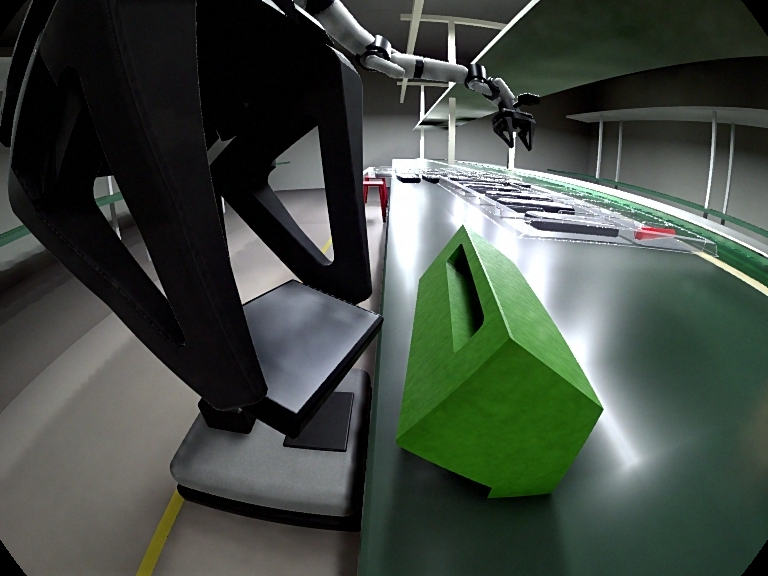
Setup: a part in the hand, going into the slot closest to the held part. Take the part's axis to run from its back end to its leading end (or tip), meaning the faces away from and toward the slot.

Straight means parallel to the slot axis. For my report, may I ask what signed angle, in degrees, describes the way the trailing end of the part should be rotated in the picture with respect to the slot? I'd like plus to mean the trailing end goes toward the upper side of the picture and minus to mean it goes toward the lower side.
+12°
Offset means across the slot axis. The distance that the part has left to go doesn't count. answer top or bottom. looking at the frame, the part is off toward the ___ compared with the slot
bottom
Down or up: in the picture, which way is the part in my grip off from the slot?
down
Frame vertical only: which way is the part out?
Toward the bottom
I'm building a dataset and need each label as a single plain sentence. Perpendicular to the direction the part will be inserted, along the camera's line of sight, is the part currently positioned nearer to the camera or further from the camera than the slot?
It is positioned nearer to the camera.
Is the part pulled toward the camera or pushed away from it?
pulled
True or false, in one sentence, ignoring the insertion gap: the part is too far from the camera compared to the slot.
False, it is not too far from the camera.
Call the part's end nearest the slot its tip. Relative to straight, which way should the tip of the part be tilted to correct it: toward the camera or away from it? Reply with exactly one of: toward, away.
away
